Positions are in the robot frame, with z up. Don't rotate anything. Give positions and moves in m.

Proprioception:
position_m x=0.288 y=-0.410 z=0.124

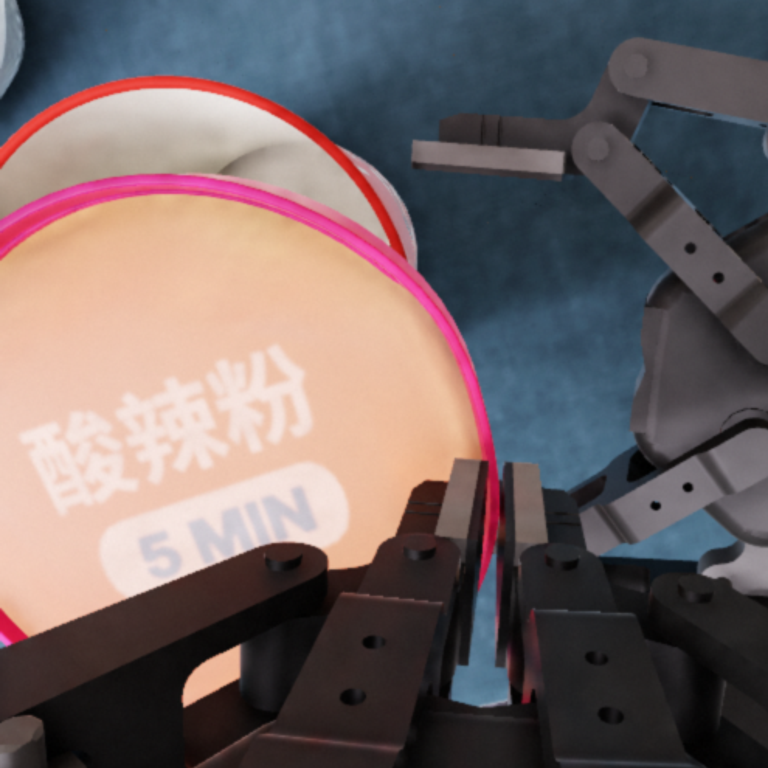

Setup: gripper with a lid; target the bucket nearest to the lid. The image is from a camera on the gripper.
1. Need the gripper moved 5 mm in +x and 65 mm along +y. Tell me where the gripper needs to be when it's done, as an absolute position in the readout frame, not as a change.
x=0.293 y=-0.345 z=0.124
